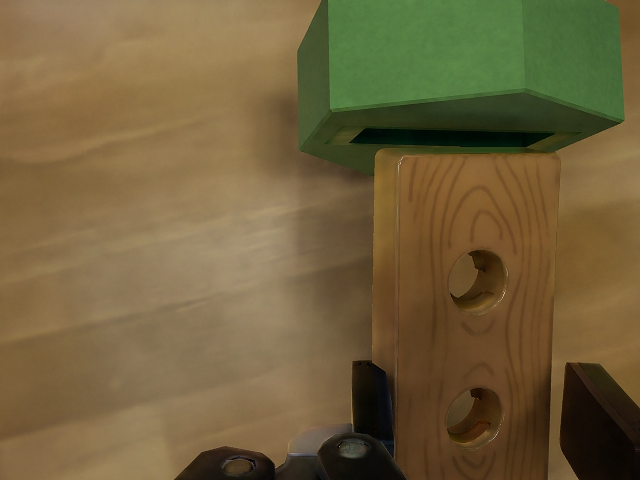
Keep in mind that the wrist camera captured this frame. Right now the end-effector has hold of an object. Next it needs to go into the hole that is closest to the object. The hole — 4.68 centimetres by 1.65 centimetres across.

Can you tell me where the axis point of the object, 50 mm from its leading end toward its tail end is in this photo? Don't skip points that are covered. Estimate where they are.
(463, 373)

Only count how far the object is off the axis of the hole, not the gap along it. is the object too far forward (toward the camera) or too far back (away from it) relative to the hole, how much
too far forward, 19.2 mm

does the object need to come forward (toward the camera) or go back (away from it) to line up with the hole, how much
back, 19.2 mm

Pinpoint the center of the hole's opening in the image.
(450, 138)

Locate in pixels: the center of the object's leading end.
(469, 147)

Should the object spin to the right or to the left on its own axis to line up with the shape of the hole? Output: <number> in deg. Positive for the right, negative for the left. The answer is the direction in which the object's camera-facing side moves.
-12

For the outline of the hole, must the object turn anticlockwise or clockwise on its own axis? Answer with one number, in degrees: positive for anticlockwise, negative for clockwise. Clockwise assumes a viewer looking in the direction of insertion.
+12

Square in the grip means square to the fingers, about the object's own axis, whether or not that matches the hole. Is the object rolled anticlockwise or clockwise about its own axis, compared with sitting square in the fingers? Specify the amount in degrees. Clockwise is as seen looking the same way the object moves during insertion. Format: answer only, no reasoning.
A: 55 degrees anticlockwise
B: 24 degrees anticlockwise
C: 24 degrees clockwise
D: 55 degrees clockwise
C

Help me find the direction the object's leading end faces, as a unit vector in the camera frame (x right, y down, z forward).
[0.00, -0.99, -0.13]

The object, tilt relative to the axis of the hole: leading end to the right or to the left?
Right

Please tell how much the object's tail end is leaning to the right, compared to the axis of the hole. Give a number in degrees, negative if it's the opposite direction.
-3

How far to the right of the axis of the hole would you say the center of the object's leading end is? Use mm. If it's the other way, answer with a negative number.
+4.3

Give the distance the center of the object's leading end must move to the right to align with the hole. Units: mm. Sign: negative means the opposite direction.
-4.3

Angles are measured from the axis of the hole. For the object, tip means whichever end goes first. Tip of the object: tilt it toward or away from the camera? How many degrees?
Away, 12°

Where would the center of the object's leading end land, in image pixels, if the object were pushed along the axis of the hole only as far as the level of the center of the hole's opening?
(468, 117)

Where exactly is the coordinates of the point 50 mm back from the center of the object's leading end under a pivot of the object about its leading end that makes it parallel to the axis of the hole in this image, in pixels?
(478, 383)
